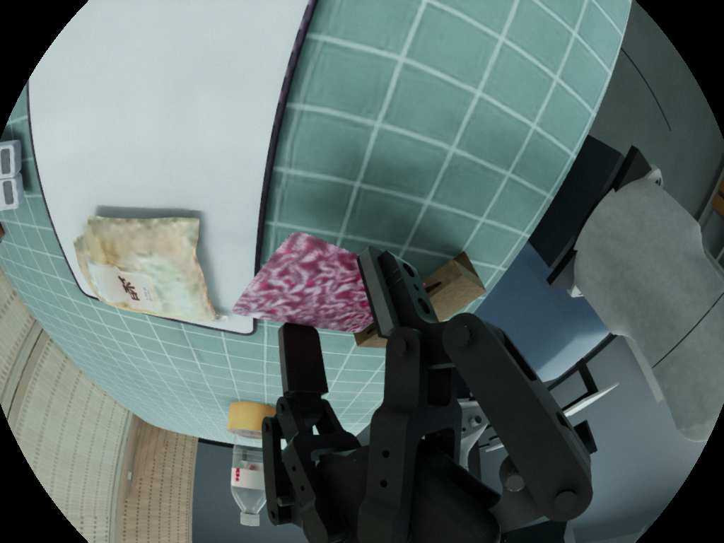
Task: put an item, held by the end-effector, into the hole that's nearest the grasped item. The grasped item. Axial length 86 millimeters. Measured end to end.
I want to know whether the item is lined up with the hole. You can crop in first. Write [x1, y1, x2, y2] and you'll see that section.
[180, 180, 500, 500]
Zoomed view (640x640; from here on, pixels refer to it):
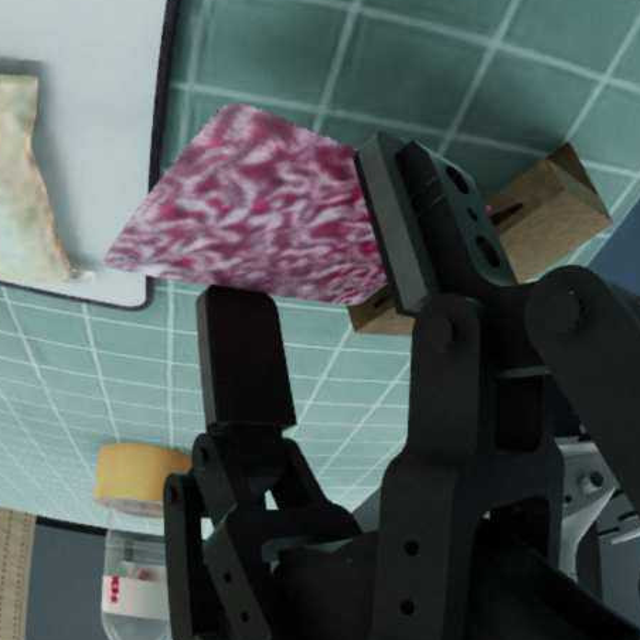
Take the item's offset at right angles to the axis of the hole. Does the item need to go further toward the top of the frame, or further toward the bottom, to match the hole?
Further toward the top
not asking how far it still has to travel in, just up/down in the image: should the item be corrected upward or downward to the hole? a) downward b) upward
b
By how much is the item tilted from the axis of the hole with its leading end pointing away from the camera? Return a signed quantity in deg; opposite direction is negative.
0.6
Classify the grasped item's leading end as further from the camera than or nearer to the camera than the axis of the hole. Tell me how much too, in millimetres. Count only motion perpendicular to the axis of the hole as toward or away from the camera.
Further, 1.9 mm
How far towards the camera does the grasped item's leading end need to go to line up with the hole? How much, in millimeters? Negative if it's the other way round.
1.9
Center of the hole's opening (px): (440, 255)
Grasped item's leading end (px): (421, 260)
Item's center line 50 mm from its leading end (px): (291, 230)
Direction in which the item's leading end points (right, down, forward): [0.67, 0.24, 0.70]
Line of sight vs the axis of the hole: 36.2°
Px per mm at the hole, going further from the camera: 2.6
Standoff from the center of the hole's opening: 6.2 mm
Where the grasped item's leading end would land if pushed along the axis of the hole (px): (433, 263)
